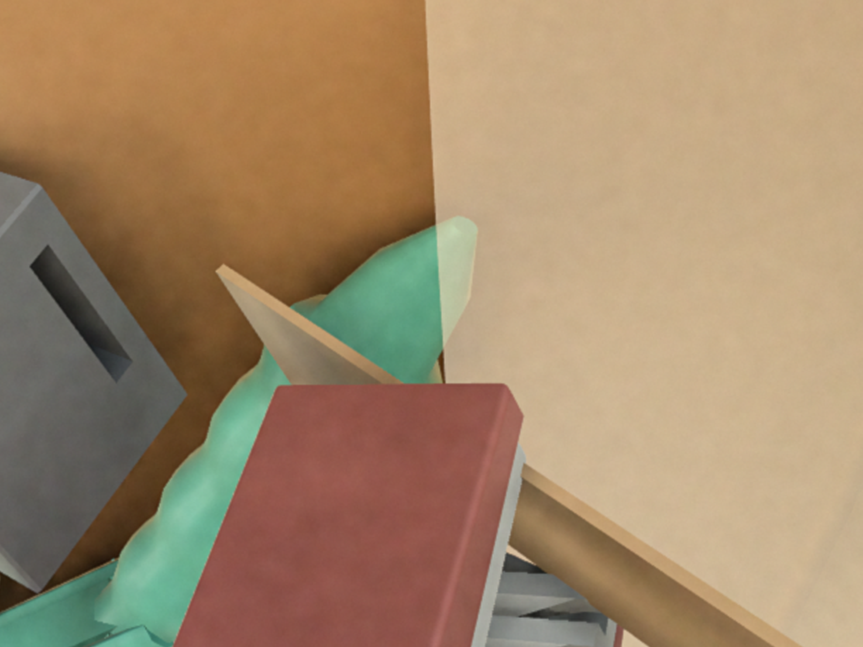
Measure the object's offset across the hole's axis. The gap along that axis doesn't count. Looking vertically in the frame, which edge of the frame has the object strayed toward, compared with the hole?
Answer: The top edge
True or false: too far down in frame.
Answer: False
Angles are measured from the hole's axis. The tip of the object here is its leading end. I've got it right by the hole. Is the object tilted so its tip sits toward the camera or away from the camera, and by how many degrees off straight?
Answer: Tip away from the camera, 8.5°
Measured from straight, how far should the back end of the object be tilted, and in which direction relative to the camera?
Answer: 8.5°, away from the camera
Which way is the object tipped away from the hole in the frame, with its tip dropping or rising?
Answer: rising
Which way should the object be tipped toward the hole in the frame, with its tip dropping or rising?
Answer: dropping
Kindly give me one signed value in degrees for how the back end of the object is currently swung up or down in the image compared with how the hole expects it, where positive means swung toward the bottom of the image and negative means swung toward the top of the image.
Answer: +10.7°
